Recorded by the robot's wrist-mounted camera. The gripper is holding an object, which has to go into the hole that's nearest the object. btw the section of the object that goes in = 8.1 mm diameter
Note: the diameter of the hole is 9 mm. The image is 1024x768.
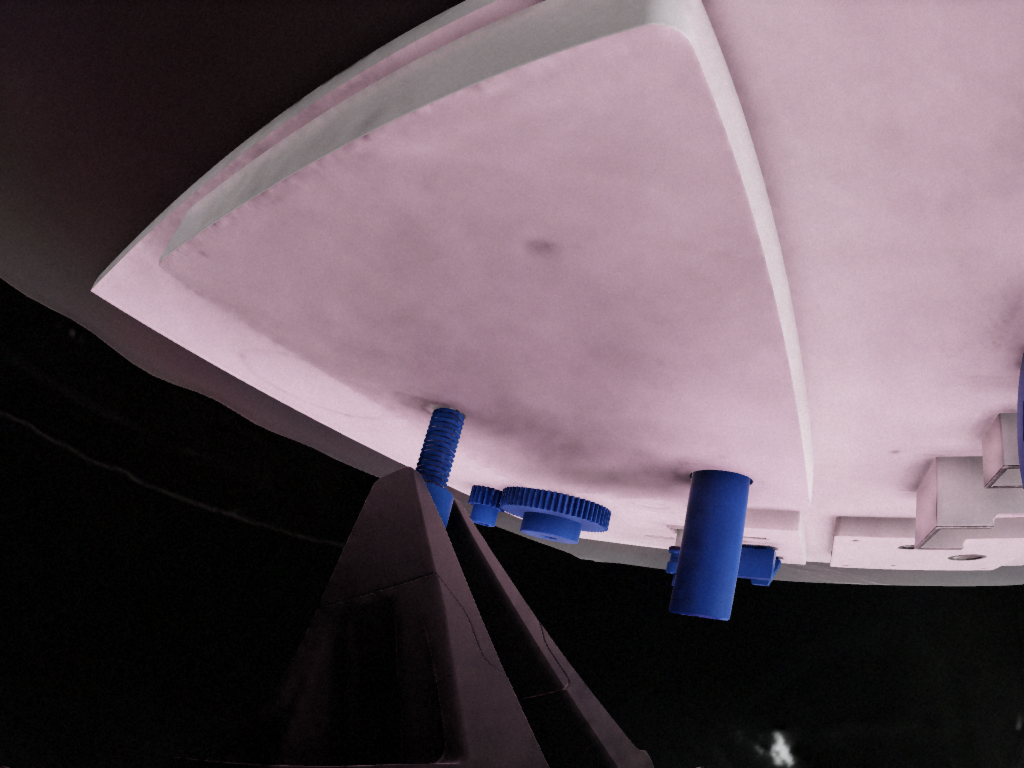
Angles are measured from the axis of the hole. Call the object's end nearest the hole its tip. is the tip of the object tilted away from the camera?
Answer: yes

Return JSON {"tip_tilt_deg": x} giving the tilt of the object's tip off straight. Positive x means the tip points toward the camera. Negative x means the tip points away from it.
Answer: {"tip_tilt_deg": -11}

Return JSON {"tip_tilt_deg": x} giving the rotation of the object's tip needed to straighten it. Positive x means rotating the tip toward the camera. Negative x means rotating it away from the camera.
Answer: {"tip_tilt_deg": 11}

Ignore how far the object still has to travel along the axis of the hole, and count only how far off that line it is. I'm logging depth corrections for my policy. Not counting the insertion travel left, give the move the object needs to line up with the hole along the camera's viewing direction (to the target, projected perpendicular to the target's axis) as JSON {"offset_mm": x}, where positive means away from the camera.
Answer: {"offset_mm": 3}

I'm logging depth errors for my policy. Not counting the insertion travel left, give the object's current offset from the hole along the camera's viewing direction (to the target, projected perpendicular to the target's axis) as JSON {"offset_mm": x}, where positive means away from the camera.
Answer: {"offset_mm": -3}

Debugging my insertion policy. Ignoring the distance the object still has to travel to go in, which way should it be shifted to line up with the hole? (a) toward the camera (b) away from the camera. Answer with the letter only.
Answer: b
